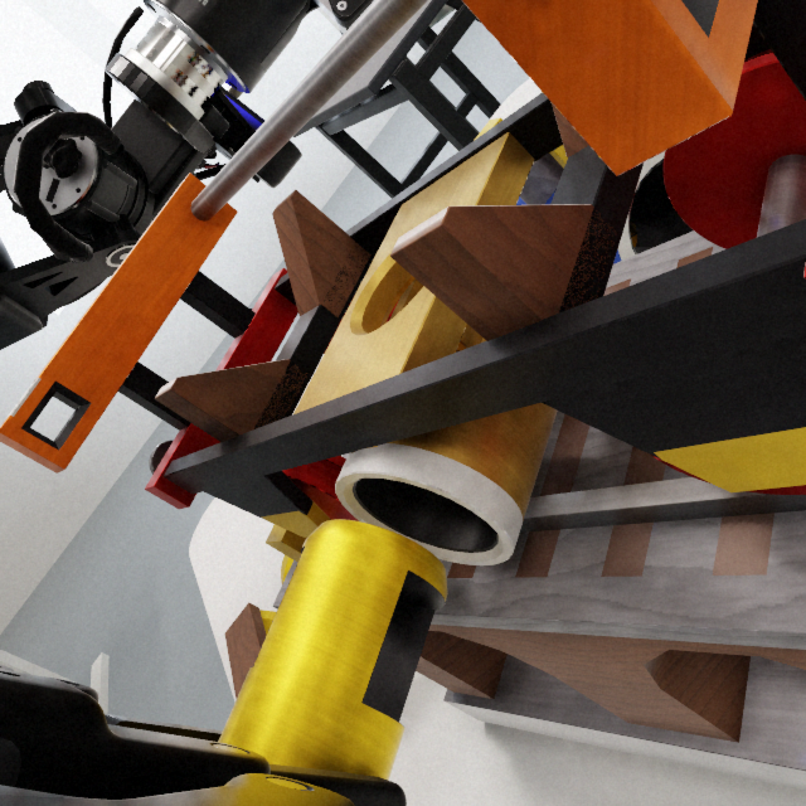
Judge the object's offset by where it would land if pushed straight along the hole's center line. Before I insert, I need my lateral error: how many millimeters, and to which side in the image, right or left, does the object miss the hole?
5.5 mm, left

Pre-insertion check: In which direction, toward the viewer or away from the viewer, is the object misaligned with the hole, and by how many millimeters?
Away from the viewer, 1.9 mm
